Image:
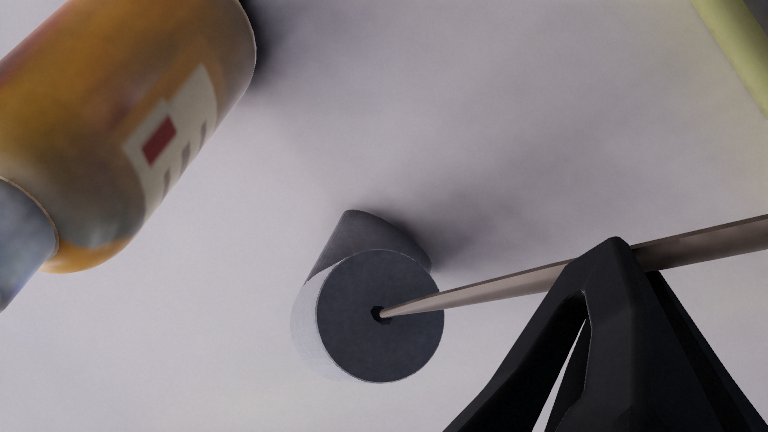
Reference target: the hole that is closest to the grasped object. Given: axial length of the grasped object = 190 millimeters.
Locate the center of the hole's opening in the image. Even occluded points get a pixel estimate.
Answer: [381, 315]

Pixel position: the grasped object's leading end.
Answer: [383, 313]

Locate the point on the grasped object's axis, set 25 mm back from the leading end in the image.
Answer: [419, 305]

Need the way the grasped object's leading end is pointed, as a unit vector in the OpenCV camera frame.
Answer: [-0.41, 0.18, 0.89]

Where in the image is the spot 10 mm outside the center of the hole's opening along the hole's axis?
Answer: [389, 313]

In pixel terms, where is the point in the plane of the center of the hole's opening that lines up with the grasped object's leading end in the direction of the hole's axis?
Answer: [371, 316]

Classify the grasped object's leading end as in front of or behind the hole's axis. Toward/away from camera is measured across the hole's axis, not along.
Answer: In front

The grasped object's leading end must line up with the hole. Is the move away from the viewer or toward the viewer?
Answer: Away

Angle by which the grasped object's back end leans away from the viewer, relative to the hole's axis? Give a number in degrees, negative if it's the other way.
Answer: 9

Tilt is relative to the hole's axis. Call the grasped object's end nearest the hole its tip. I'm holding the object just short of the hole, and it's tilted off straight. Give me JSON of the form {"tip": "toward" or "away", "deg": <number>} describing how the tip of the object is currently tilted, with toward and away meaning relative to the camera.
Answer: {"tip": "toward", "deg": 9}
